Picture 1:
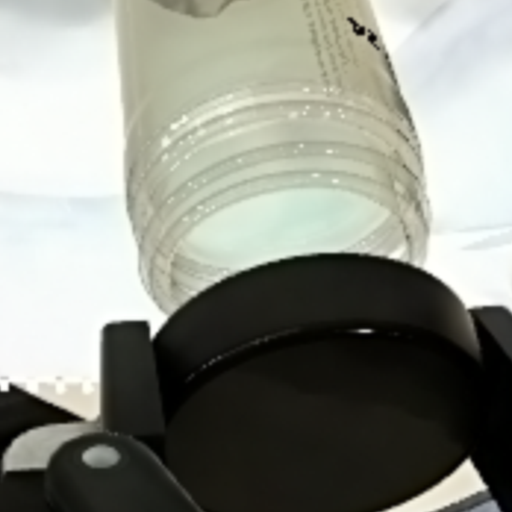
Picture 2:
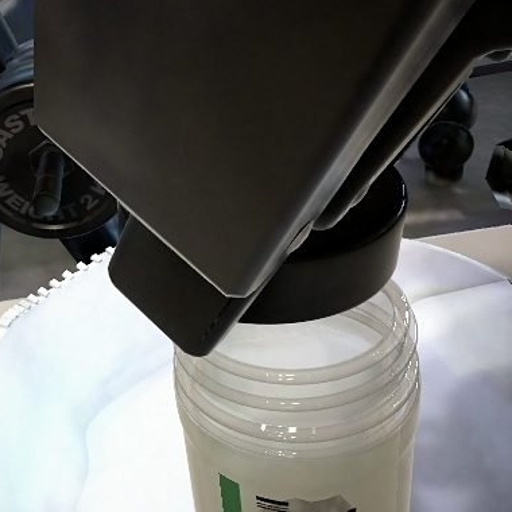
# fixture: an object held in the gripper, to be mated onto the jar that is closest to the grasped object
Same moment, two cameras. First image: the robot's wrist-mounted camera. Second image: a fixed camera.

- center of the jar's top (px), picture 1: [291, 273]
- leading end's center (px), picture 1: [310, 369]
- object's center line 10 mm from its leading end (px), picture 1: [319, 424]
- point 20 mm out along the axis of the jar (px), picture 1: [311, 386]
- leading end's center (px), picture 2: [252, 239]
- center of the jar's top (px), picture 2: [287, 302]
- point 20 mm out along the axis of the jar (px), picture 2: [284, 211]
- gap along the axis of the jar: 13 mm
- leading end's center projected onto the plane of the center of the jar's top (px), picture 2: [256, 297]
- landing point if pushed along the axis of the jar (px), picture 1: [297, 296]
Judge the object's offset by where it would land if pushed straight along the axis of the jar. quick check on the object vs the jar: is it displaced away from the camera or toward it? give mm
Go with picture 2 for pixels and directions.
away from the camera, 2 mm
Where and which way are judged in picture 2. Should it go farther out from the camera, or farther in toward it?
Farther in toward the camera, 2 mm.
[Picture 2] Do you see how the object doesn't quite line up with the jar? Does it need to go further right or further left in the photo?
It needs to go further right.
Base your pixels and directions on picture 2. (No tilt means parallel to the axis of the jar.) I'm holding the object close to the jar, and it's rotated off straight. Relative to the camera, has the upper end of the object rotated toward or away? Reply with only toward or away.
toward
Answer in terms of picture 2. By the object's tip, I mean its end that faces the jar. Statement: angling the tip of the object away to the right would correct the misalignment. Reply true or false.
true
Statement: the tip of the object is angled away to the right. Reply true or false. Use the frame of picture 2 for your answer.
false
